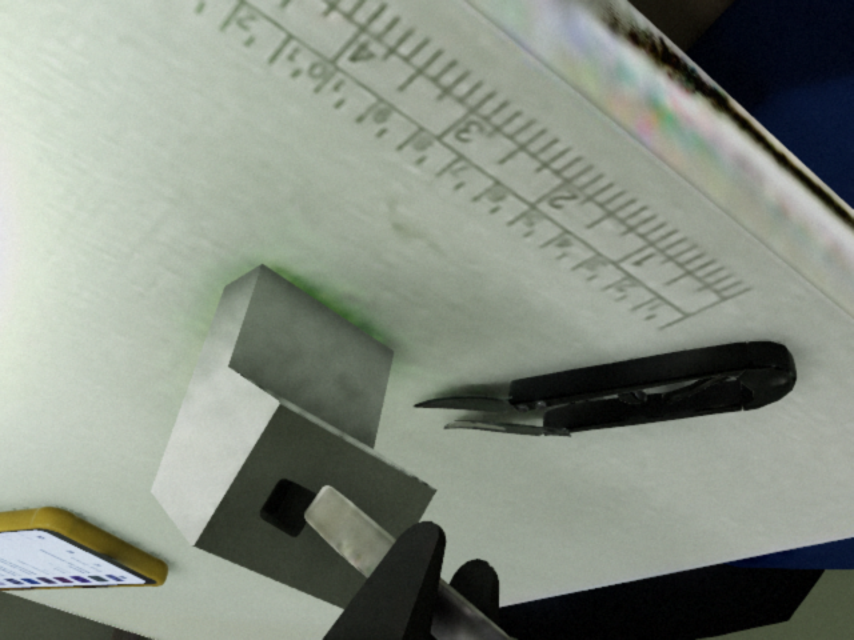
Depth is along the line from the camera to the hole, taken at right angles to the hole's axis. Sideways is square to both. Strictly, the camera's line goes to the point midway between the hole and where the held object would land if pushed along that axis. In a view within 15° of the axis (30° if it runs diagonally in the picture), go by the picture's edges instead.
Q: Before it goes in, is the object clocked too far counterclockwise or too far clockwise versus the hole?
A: clockwise
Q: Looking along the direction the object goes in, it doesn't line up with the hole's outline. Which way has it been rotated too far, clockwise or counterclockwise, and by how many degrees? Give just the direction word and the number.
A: clockwise 7
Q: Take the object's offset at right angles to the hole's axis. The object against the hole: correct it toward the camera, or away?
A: away
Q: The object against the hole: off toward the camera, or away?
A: toward the camera
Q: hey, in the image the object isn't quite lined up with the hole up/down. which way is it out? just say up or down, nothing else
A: up
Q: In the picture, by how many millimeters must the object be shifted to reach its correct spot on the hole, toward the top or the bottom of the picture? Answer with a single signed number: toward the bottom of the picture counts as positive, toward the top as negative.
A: +4.2 mm
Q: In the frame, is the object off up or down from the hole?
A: up
